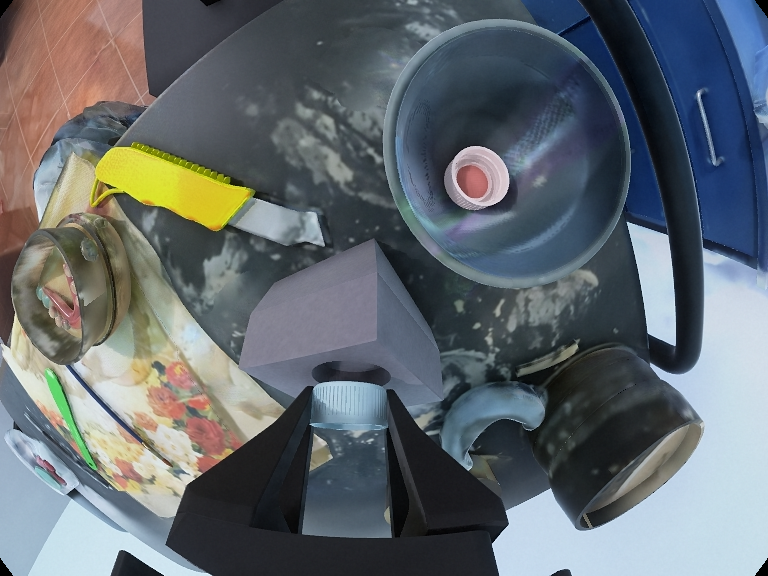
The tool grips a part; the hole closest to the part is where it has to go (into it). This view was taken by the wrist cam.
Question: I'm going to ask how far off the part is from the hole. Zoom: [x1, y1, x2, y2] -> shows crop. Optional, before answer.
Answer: [290, 330, 430, 470]
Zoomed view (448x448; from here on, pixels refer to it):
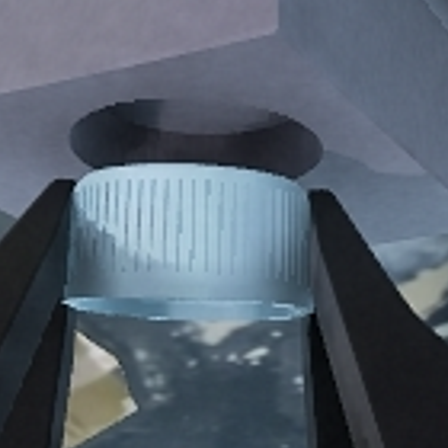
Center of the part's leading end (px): (191, 189)
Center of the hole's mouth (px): (195, 151)
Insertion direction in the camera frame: [-0.01, -0.79, 0.61]
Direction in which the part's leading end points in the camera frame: [0.00, -0.87, 0.50]
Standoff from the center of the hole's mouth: 5.4 mm
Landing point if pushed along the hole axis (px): (193, 150)
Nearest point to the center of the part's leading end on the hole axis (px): (193, 189)
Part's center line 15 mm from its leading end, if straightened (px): (186, 300)
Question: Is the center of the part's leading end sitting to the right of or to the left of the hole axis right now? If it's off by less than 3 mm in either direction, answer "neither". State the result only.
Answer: neither
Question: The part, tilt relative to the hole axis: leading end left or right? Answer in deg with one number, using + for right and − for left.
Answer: -1
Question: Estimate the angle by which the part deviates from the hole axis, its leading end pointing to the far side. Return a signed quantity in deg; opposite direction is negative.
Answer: -8
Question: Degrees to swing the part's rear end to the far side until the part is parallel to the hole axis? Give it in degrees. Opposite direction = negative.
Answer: -8
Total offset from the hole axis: 0.3 mm
